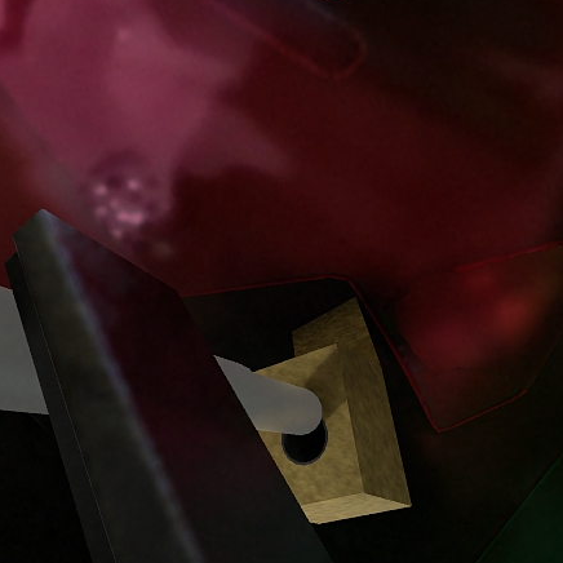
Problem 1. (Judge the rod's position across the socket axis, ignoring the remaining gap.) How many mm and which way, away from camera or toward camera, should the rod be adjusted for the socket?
1.9 mm toward the camera.
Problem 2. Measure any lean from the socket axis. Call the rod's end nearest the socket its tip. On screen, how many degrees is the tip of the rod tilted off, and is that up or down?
4°, up
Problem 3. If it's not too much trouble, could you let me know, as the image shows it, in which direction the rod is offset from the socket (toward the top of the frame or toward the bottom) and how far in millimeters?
Toward the top of the frame, 5.0 mm
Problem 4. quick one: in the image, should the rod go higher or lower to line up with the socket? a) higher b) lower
b
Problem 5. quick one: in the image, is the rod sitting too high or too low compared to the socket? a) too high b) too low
a
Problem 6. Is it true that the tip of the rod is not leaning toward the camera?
Yes
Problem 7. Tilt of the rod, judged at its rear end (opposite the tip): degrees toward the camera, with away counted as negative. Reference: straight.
15°
